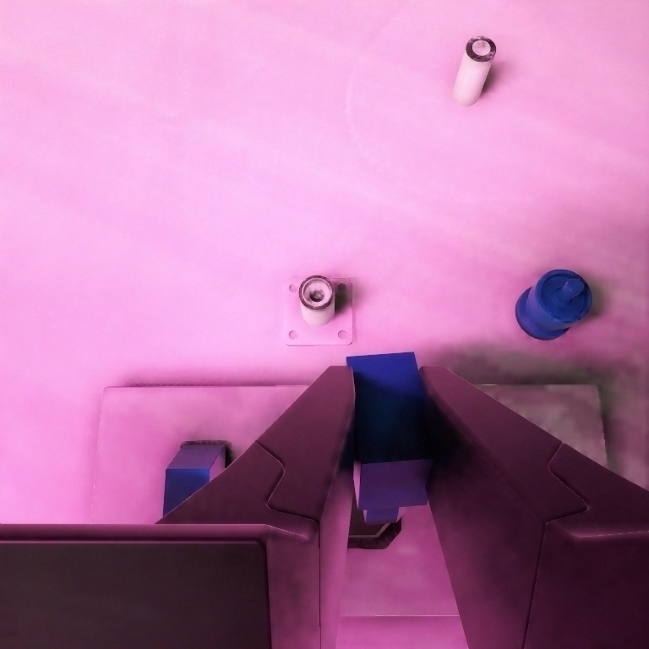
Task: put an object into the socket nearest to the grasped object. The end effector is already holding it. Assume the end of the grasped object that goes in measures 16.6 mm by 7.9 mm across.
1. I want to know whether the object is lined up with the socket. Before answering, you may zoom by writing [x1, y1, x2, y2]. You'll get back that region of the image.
[300, 370, 520, 590]
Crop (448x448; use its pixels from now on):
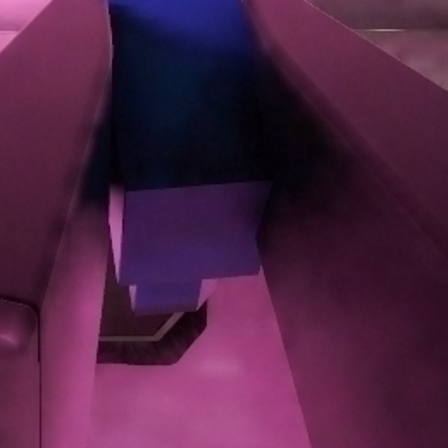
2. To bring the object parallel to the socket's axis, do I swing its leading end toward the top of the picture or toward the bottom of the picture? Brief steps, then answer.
Leading end at (162, 229)
20 mm back along its center line: (177, 114)
If it were straight, that would be at (182, 225)
The difference has a component of 113.0 px toward the top of the picture
At about 12.44 px/mm, that's 113.0 / 12.44 = 9.1 mm
Its tail end leans asin(9.1 / 20) = 27° that way, so its leading end points toward the bottom of the picture
Answer: Up
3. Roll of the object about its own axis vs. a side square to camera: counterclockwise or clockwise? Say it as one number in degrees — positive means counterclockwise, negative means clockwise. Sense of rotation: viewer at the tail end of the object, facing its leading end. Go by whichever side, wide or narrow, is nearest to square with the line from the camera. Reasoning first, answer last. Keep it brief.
Across its leading end, its midline runs from (121, 233) to (203, 226)
Square to the camera, that would run from (121, 223) to (204, 236)
So it's rolled about 15° counterclockwise
Answer: 15
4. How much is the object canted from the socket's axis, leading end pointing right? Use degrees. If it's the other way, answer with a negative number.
0
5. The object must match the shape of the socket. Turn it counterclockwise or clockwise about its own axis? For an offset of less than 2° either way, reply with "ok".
Clockwise
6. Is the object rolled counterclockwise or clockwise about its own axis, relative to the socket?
Counterclockwise
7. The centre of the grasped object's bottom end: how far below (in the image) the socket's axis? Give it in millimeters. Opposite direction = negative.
-2.2
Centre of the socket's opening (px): (141, 253)
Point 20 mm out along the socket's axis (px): (154, 254)
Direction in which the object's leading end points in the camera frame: [0.01, 0.67, 0.74]
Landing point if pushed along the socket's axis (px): (149, 232)
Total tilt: 27°
